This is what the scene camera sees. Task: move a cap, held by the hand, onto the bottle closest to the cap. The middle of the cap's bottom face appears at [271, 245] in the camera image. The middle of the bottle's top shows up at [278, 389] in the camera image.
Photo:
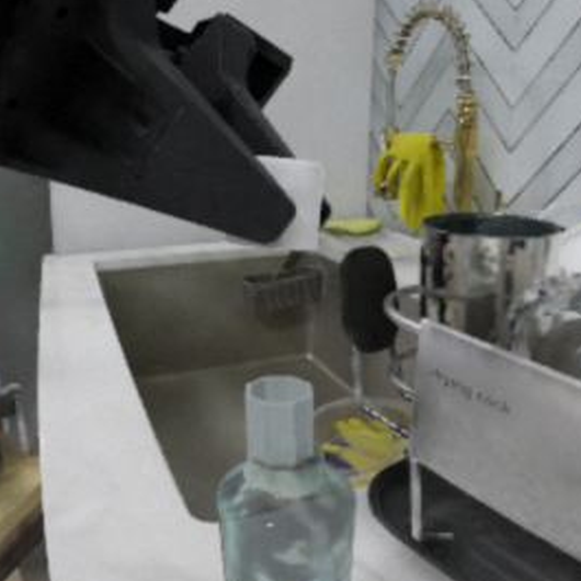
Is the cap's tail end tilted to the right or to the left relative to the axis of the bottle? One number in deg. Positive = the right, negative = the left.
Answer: 4.8
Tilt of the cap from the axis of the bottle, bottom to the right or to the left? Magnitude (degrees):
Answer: Left, 4.8°
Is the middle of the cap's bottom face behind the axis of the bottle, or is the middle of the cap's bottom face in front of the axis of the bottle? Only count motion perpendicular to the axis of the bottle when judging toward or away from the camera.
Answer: Behind
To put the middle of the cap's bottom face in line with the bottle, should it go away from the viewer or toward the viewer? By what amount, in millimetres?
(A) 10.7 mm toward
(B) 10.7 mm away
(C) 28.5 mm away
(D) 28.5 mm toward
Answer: A
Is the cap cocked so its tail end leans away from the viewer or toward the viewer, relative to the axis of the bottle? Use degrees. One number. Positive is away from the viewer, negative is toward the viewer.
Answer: 7.4
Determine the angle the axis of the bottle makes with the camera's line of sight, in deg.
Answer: 64.6°
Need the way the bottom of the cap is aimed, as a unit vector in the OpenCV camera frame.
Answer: [-0.11, 0.98, 0.14]
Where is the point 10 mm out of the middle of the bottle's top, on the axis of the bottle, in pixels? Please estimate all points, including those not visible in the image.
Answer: [278, 352]
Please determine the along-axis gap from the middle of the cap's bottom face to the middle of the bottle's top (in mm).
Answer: 34.4 mm
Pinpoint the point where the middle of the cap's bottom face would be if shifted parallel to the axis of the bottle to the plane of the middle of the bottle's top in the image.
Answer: [271, 372]
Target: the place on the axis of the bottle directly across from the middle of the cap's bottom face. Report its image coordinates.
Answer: [278, 254]
